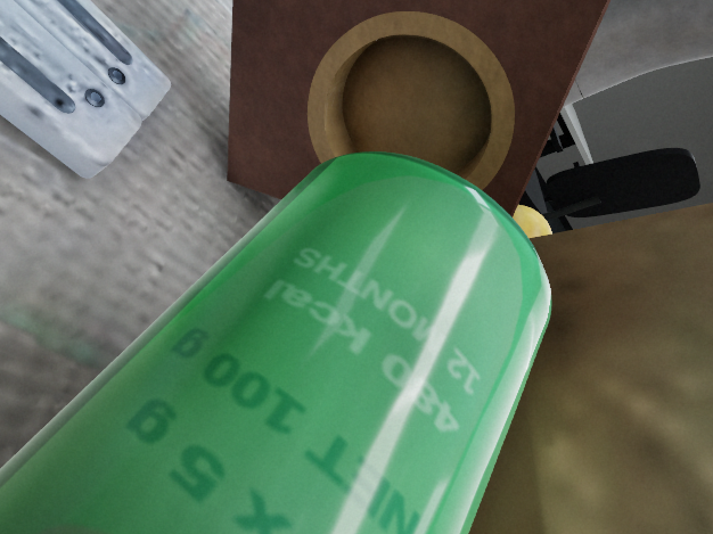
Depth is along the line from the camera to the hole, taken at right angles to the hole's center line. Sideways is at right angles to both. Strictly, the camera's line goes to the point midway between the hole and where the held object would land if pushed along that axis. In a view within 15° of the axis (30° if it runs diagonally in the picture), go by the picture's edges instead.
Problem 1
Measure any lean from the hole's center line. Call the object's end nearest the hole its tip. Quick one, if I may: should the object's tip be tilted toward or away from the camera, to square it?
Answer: Away

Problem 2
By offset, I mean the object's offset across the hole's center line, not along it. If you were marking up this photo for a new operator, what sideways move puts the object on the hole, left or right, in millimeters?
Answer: Left, 24.4 mm

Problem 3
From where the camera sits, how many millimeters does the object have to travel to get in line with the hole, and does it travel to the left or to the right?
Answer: 24.4 mm, to the left

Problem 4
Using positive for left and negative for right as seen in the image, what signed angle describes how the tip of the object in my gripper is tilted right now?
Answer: -5°

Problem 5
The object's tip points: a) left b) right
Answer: b

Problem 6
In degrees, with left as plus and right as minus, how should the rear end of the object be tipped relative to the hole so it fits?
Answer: -5°
